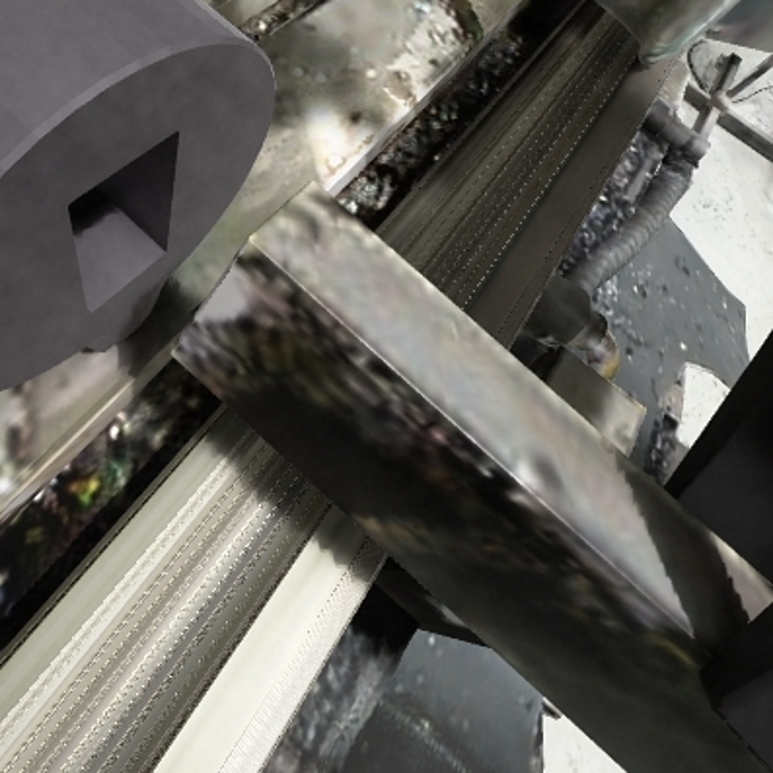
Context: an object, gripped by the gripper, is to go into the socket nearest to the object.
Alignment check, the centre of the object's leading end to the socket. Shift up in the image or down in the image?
down
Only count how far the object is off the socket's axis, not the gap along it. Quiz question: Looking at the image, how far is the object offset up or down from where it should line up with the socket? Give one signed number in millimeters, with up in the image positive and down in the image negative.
+5.9 mm
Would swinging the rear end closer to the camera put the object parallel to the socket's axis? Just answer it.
yes
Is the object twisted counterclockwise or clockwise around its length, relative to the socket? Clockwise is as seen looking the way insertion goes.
clockwise
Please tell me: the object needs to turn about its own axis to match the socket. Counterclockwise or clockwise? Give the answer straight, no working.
counterclockwise
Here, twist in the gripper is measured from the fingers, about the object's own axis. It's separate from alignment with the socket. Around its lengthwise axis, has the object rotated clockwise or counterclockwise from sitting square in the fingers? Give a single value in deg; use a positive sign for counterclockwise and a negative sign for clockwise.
25
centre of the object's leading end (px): (234, 272)
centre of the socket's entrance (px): (128, 233)
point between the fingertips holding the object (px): (699, 644)
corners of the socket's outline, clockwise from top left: (67, 204), (179, 129), (166, 252), (88, 315)
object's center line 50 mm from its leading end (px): (520, 530)
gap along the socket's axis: 15.0 mm
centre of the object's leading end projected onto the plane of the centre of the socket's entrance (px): (155, 200)
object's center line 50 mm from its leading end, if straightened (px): (535, 546)
